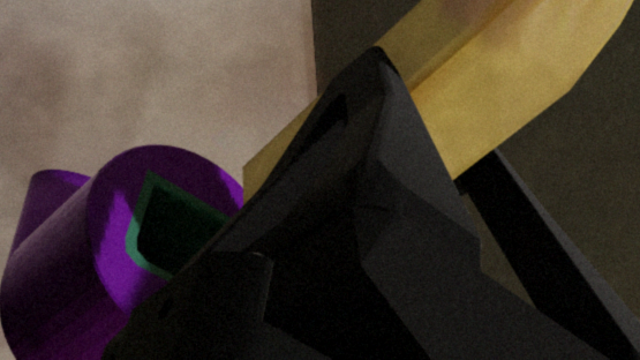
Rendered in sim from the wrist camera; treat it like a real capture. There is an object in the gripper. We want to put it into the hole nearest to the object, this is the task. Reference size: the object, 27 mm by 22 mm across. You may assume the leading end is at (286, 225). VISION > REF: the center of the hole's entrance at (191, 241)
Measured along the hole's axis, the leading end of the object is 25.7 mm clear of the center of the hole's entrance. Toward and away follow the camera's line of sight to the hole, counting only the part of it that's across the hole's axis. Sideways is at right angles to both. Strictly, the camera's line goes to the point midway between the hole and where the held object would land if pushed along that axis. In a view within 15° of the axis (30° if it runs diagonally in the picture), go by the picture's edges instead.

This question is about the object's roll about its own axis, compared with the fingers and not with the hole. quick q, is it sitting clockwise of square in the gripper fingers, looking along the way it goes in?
no
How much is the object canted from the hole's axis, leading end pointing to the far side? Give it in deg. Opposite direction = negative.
-6
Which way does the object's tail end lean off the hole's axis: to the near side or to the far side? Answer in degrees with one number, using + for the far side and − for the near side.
6
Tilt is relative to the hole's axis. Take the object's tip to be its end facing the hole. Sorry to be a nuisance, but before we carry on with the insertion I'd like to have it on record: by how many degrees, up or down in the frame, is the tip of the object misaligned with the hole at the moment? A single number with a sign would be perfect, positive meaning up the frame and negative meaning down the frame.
-5°
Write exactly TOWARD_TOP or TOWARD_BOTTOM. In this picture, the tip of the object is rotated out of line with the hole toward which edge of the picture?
TOWARD_BOTTOM
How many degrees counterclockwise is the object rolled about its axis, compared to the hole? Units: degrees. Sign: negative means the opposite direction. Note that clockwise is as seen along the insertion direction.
7
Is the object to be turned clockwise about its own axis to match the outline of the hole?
yes
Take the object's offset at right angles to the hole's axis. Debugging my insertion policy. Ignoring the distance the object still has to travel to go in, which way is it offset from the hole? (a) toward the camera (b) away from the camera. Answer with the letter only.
b
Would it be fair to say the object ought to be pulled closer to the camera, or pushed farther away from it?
pulled
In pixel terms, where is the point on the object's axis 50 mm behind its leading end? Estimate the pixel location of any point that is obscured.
(436, 98)
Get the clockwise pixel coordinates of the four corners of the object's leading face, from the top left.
(240, 169), (324, 212), (332, 282), (241, 240)
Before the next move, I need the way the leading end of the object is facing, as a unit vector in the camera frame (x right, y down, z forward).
[-0.67, 0.58, 0.47]
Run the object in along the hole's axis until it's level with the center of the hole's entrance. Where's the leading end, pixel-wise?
(223, 268)
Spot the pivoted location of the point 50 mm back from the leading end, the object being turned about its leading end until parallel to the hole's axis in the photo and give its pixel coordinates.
(440, 120)
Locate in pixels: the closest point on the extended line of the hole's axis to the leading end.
(252, 196)
